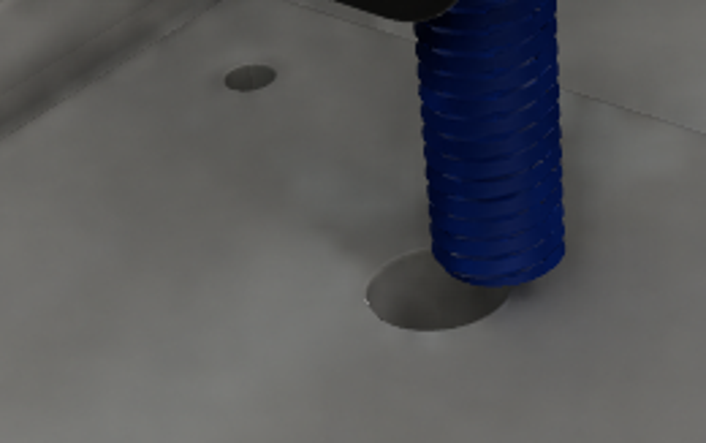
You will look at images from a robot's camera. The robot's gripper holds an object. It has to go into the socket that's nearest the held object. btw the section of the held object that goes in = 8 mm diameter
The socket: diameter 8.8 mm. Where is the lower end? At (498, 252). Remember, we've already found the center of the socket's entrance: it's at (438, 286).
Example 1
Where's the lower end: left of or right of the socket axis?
Right
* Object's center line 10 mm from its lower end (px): (489, 100)
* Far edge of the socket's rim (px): (435, 247)
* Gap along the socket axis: 2.3 mm
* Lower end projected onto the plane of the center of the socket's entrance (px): (500, 284)
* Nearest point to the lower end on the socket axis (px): (435, 254)
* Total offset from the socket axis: 3.9 mm
